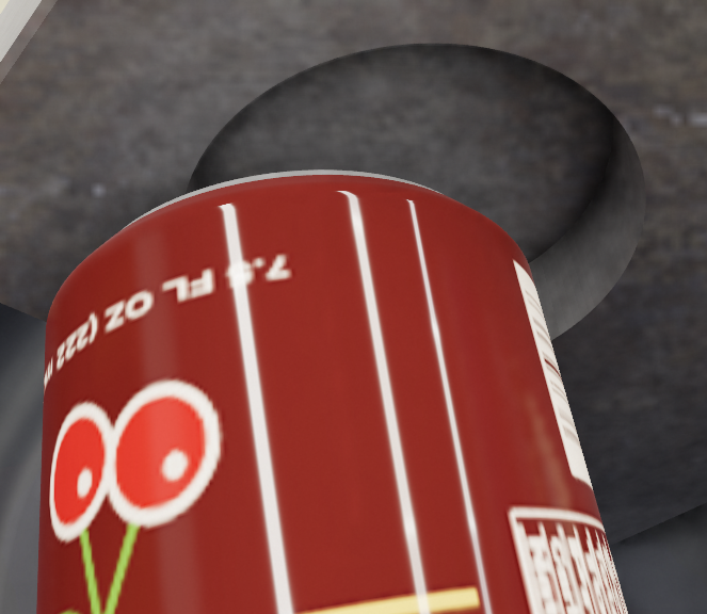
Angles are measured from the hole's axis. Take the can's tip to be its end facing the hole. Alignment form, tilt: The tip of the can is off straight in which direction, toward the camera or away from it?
The tip is off straight by 13° toward the camera.

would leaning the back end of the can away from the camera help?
no

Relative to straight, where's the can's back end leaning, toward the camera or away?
It's leaning away from the camera.

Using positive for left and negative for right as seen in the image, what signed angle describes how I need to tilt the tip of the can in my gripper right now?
-5°

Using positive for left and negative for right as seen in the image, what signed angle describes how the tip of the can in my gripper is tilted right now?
5°

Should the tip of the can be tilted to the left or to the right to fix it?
The tip should be tilted to the right.

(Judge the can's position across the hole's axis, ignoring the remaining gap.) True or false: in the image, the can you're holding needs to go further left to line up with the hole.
False

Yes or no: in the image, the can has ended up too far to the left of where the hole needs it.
Yes

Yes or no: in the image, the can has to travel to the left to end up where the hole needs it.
No
